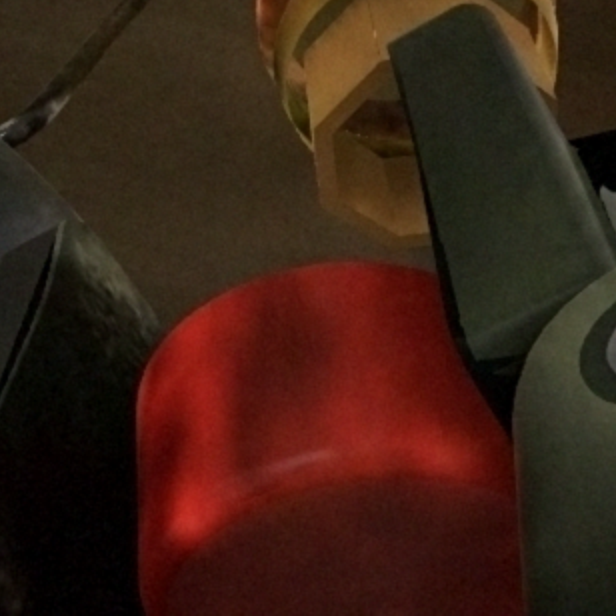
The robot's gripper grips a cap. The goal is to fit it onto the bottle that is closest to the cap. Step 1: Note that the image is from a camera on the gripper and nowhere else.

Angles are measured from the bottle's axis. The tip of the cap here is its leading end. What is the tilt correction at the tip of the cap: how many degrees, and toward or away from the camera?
2° away from the camera
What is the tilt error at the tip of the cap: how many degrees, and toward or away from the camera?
2° toward the camera
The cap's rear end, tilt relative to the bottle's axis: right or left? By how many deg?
2° right
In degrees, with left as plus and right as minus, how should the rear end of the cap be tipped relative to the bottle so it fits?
+2°
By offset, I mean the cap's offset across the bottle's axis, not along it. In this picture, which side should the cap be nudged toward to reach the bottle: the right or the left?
It should be nudged toward the right.
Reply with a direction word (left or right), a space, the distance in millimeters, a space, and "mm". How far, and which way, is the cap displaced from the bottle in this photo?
left 9.9 mm
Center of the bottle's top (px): (436, 155)
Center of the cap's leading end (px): (335, 402)
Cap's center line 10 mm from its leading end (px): (358, 541)
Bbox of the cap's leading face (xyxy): [136, 259, 529, 518]
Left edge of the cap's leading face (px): (141, 441)
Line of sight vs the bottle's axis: 39°
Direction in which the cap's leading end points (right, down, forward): [-0.11, -0.66, 0.74]
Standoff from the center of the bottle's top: 23.0 mm
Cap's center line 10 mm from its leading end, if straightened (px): (352, 539)
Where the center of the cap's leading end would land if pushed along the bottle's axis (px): (307, 172)
